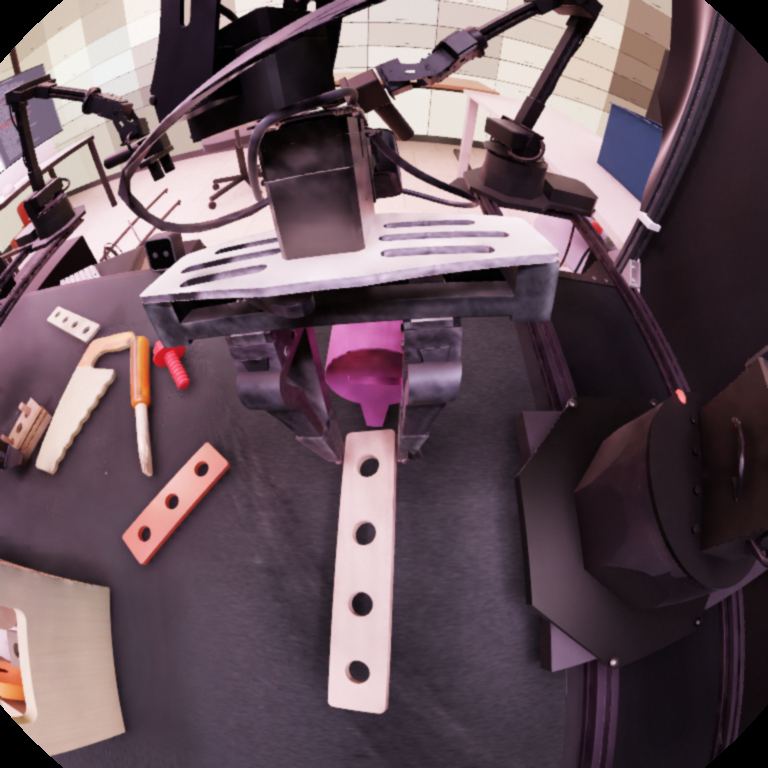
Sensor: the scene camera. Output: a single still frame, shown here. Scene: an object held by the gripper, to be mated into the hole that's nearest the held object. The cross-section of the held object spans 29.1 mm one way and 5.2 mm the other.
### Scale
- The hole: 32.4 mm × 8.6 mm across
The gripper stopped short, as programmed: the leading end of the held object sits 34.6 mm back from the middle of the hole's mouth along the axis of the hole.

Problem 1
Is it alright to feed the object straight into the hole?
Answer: Not yet. Turn the object 18° clockwise, as seen from its back end. Then guide it straight in.
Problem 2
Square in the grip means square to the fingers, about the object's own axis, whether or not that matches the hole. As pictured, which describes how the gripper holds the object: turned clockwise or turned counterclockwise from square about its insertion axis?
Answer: It's held turned counterclockwise from square.
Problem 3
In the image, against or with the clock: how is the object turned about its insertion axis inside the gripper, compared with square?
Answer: against the clock
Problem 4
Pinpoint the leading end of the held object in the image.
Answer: [371, 432]
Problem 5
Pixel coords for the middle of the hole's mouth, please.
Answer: [374, 380]
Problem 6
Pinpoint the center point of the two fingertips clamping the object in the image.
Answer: [371, 454]
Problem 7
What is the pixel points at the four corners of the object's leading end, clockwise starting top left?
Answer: [346, 432], [394, 428], [396, 432], [350, 436]
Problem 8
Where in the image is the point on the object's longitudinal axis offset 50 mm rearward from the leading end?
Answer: [366, 519]
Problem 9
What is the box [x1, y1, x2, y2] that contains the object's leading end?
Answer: [346, 428, 396, 436]
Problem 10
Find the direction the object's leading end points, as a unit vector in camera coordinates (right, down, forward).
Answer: [0.04, -0.83, 0.56]
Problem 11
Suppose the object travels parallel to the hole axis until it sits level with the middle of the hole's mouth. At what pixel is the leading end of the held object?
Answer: [374, 381]
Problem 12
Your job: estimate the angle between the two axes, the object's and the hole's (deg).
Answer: 0°
